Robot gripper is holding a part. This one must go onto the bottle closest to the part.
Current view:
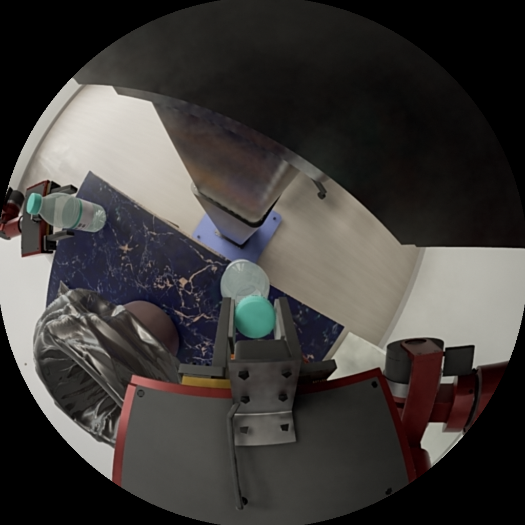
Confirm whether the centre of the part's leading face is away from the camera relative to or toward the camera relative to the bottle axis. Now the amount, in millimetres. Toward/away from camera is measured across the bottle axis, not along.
7.9 mm away
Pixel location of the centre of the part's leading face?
[254, 313]
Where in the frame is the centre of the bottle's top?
[248, 297]
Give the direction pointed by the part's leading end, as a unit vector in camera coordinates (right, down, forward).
[-0.09, 0.01, 1.00]
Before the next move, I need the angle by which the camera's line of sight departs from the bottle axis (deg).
15
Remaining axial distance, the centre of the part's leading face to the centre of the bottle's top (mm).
Unclear when looking along the axis: probably 25 to 44 mm. A look from the side would settle it.
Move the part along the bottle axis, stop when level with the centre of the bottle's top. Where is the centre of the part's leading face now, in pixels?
[251, 304]
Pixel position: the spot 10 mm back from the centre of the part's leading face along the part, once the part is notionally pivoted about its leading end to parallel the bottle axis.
[256, 318]
